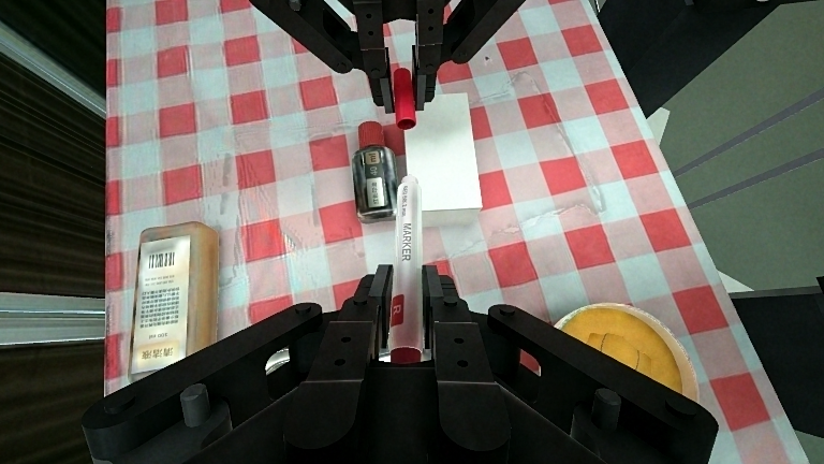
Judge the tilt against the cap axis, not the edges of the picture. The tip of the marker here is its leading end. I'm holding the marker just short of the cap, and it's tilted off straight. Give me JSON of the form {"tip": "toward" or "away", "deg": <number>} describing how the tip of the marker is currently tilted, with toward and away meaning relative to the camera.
{"tip": "away", "deg": 26}

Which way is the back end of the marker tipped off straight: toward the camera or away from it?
The back end is tipped toward the camera.

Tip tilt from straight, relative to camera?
26° away from the camera.

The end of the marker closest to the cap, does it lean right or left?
It leans right.

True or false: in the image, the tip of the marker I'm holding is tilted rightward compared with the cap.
True
